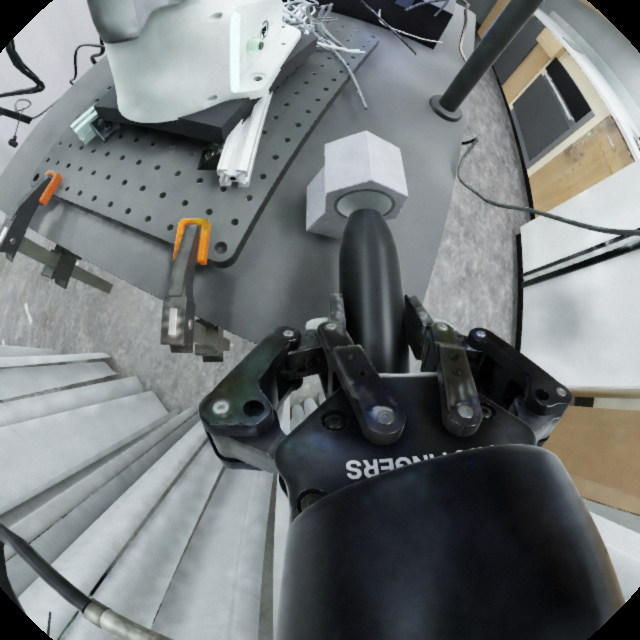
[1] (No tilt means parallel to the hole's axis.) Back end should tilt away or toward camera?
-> away
